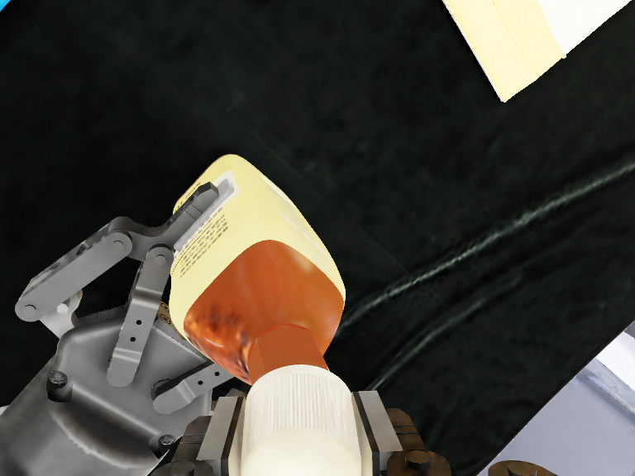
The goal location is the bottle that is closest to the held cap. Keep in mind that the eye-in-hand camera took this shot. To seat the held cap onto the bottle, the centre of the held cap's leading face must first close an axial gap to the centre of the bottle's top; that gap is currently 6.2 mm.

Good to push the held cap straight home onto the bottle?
Not yet. Swing the held cap's back end 11.9° to the right, pivoting on its leading end. Then slide it straight on.
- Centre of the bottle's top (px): (297, 395)
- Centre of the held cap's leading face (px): (300, 407)
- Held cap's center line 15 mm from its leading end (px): (301, 446)
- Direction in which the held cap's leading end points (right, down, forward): [-0.05, -0.39, 0.92]
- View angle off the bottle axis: 37.0°
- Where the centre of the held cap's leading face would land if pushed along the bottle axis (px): (295, 394)
